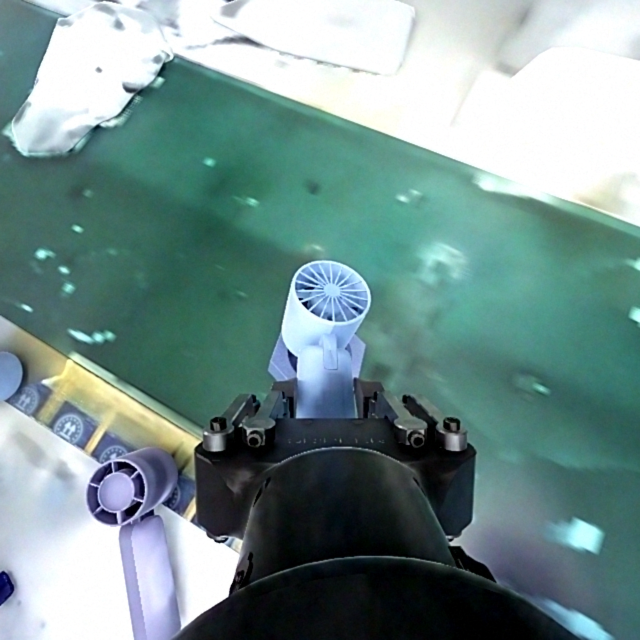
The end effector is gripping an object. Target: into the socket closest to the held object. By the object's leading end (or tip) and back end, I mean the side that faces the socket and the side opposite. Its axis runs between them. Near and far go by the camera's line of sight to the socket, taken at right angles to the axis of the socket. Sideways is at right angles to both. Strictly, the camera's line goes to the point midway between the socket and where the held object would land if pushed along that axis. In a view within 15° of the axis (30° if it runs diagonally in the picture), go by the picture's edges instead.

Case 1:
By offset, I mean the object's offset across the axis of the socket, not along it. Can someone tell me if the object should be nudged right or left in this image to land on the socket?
It should be nudged right.

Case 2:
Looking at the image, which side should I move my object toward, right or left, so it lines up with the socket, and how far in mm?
Right, 11.1 mm

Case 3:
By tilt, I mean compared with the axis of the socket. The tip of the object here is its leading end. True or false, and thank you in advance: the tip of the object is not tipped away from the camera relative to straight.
True
